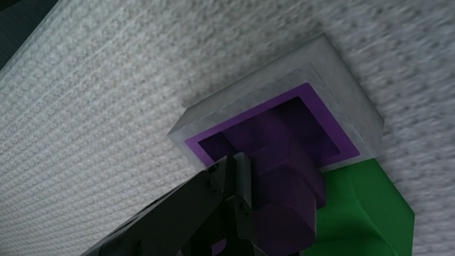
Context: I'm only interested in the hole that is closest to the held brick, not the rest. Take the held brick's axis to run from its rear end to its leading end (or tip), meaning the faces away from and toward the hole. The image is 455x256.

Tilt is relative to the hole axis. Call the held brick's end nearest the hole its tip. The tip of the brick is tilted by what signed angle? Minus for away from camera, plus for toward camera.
-9.8°

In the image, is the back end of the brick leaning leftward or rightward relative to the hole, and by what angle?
Rightward, 9.9°

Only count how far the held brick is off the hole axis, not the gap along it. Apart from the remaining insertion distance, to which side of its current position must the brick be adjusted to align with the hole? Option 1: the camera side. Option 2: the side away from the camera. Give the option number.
1

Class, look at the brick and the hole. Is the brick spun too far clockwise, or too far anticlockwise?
clockwise

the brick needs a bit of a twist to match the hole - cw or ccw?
ccw

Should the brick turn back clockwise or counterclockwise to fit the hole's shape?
counterclockwise
